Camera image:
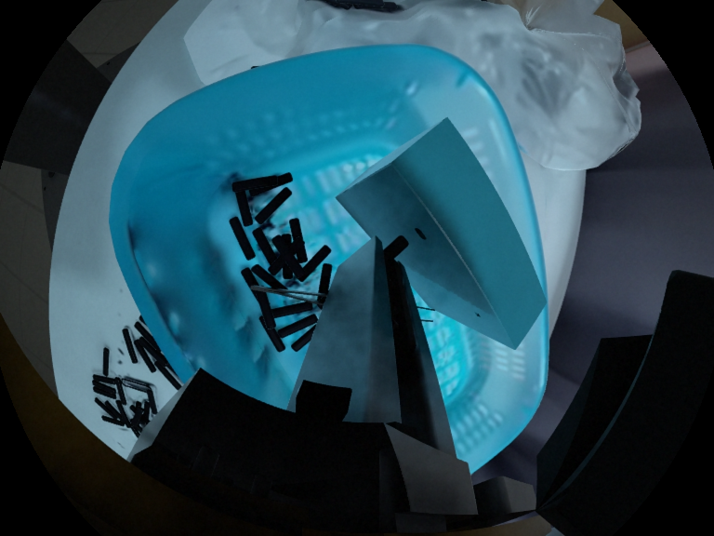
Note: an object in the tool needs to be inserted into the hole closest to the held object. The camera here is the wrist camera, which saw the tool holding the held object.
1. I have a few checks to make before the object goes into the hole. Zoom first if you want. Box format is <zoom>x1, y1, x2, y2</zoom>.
<zoom>360, 170, 460, 270</zoom>
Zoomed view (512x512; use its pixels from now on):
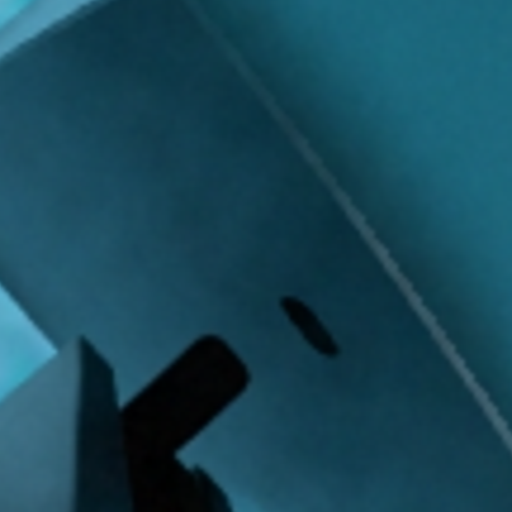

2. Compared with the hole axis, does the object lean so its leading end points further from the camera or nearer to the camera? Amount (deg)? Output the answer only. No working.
Nearer, 15°
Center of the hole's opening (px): (310, 327)
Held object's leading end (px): (234, 352)
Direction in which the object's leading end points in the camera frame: [0.73, -0.67, -0.15]
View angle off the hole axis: 68°
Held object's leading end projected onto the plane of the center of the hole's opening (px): (282, 302)
